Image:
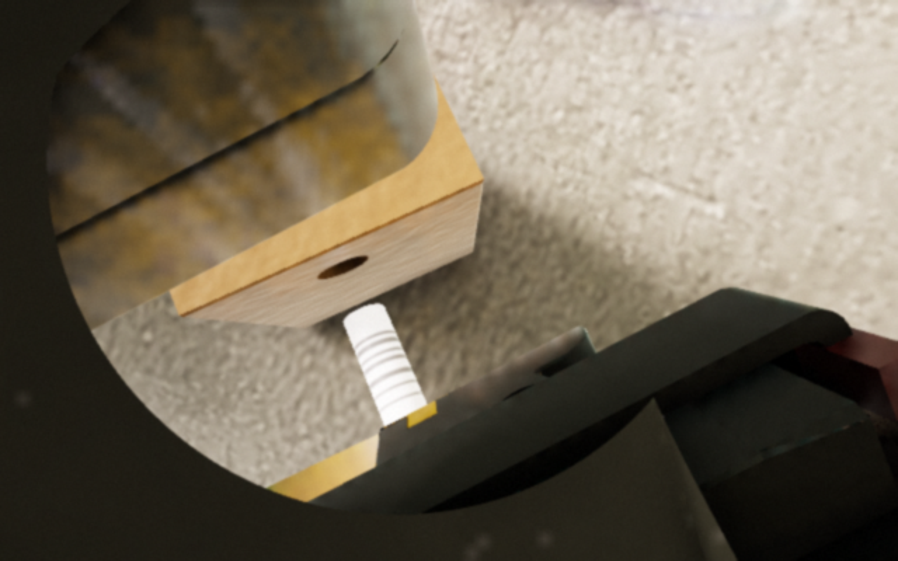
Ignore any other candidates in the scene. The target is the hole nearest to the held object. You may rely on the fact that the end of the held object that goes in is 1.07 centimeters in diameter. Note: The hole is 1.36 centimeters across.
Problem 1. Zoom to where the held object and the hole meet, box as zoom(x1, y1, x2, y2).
zoom(230, 220, 460, 450)
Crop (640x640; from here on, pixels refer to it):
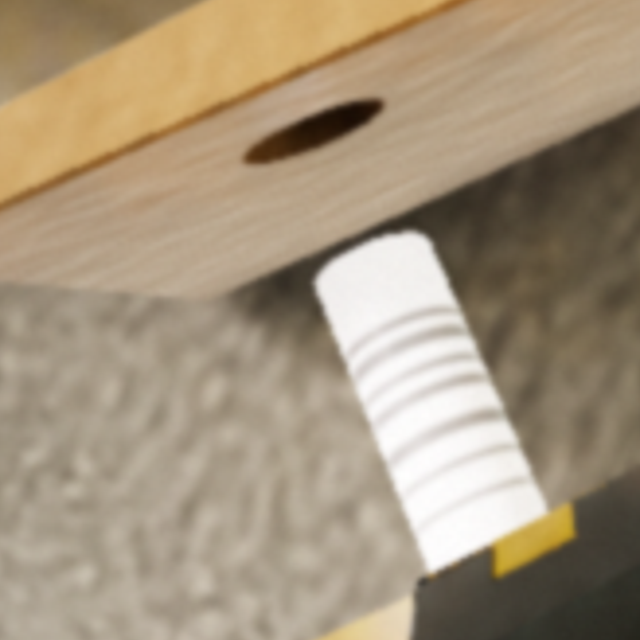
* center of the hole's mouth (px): [314, 132]
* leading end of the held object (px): [373, 264]
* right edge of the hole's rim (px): [385, 103]
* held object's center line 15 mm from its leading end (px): [436, 414]
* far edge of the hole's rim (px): [321, 146]
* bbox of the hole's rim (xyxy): [242, 98, 385, 164]
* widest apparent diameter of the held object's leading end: 122 px
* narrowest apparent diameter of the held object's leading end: 43 px
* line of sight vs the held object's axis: 69°
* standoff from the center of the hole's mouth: 13.0 mm
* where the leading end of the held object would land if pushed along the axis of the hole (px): [316, 133]
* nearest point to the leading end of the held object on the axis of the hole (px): [372, 263]
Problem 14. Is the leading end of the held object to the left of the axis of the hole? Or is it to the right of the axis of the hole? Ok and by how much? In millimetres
0.1 mm right
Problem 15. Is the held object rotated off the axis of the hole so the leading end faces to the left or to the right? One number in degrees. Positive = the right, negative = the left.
1
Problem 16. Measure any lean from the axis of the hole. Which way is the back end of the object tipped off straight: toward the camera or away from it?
The back end is tipped toward the camera.
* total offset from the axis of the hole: 0.8 mm
